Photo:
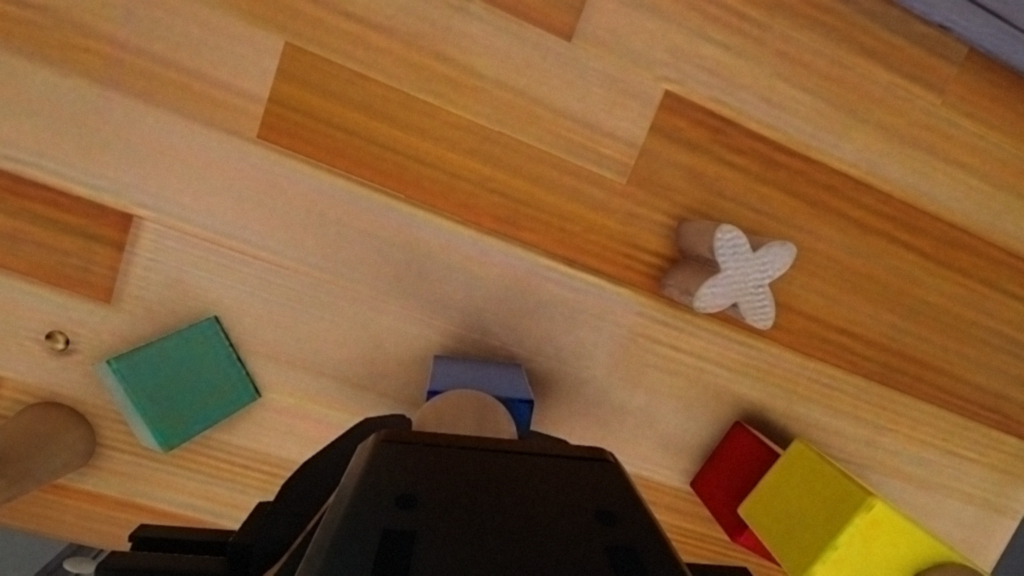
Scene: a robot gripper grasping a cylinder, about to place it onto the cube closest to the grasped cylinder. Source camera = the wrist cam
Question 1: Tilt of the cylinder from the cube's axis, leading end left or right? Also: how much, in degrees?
1 degree right
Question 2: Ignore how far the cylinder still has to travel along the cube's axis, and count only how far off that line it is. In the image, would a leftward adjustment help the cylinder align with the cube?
No
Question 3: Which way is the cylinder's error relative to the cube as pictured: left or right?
Left
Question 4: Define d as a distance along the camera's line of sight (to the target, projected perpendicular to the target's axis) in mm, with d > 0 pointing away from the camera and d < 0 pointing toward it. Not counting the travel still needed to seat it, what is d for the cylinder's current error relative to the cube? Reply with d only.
-2.8
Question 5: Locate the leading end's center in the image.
(462, 439)
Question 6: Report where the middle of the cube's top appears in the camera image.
(474, 447)
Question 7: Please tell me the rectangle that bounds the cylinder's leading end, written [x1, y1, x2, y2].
[407, 388, 516, 488]
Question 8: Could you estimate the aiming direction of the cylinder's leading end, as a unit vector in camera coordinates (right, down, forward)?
[-0.08, -0.18, 0.98]
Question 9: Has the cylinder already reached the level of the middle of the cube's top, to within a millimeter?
Yes
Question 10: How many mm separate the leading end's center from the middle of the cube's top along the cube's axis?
0.5 mm
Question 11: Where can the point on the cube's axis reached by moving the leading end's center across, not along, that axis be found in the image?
(474, 448)
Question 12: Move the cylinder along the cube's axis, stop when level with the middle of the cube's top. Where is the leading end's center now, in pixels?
(462, 438)
